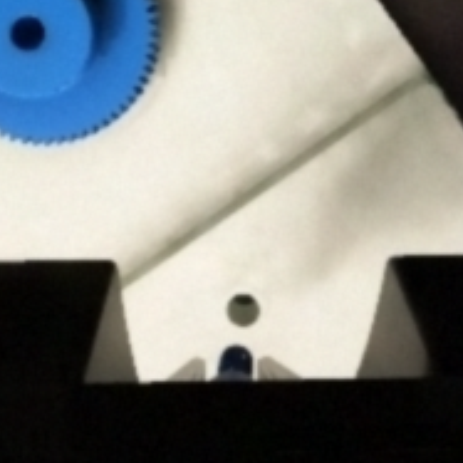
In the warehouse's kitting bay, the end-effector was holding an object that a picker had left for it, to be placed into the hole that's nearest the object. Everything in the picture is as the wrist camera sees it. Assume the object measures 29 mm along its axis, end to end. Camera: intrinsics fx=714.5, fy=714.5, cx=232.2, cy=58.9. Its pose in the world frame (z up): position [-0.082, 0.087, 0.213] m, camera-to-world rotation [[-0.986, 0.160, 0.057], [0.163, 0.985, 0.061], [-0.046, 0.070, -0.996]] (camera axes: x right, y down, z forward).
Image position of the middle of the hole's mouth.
(243, 310)
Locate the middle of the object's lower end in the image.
(236, 361)
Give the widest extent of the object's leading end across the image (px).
35
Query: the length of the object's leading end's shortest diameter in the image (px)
34
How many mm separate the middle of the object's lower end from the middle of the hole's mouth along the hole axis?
19.7 mm
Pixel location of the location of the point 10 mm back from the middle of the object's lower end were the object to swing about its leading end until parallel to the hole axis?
(234, 382)
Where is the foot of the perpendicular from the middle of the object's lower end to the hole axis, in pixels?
(240, 345)
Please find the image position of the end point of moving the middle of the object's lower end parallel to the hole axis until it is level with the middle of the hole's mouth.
(239, 324)
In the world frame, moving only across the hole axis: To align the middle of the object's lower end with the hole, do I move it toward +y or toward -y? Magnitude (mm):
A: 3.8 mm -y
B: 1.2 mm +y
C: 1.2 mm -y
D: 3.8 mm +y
A
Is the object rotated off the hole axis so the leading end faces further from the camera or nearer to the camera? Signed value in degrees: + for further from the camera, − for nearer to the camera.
5.3
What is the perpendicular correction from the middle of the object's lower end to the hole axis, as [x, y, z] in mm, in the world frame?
[-1.6, -3.8, 0.0]
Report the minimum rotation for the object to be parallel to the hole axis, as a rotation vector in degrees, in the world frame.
[-5, 1, 0]
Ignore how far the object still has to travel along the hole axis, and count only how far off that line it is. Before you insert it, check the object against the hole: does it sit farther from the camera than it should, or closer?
Farther
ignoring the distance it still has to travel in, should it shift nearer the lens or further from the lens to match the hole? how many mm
nearer the lens, 4.0 mm
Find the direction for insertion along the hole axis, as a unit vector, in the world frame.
[0.00, 0.00, -1.00]
